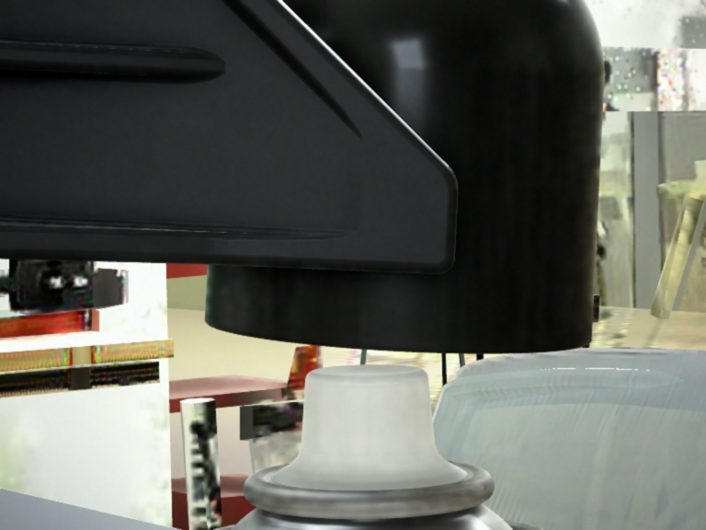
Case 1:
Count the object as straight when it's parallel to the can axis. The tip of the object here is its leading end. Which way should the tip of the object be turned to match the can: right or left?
Right
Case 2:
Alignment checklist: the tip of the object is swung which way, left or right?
left
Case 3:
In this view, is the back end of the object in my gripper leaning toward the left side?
No
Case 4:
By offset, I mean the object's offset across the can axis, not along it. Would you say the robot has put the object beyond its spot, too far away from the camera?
Yes
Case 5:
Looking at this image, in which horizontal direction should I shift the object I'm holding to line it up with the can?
To the left.
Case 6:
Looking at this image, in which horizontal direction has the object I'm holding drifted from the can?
To the right.
